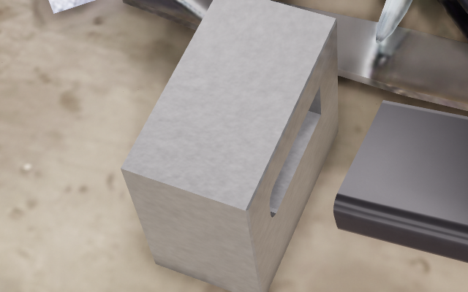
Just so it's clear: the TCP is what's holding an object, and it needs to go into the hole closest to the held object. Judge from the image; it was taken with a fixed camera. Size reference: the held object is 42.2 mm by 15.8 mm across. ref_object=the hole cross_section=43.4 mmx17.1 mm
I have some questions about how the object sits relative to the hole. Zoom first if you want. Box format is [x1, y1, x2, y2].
[198, 20, 468, 290]
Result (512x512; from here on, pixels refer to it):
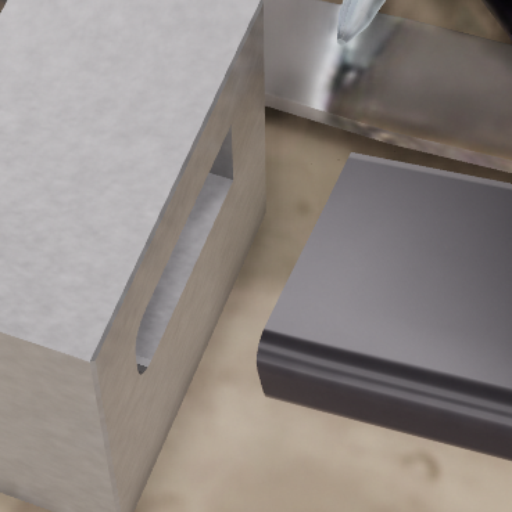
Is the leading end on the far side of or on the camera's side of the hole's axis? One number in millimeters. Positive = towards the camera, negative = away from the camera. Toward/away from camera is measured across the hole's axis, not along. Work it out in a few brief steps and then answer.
Leading end at (310, 279), hole at (185, 254)
Gap along the axis ≈ 21.9 mm
Pushed straight in, it lands at (184, 239)
Its miss has a component of 6.2 px towards the camera
Scale that way ≈ 1.36 px/mm
Offset = 6.2 / 1.36 = 4.6 mm
Final answer: 4.6
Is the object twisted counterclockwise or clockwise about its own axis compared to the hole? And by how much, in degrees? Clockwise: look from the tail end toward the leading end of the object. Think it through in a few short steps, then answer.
Across its leading end, its midline runs from (260, 381) to (357, 183)
Matched to the hole, that would run from (262, 387) to (355, 177)
So it's rolled about 4° clockwise
Final answer: 4° clockwise
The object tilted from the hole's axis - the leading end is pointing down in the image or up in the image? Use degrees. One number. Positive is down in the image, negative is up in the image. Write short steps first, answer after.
Leading end at (310, 279)
30 mm back along its center line: (490, 320)
If it were straight, that would be at (491, 336)
The difference has a component of 14.2 px up in the image
At about 6.41 px/mm, that's 14.2 / 6.41 = 2.2 mm
Its tail end leans asin(2.2 / 30) = 4° that way, so its leading end points down in the image
Final answer: 4
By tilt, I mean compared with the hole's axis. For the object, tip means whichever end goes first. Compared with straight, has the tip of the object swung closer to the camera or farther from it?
farther
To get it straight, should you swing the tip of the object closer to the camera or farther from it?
closer
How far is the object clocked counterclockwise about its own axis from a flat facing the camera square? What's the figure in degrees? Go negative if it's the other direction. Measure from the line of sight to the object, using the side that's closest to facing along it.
-35
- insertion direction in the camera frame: [-0.91, -0.29, 0.28]
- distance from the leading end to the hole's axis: 5.0 mm
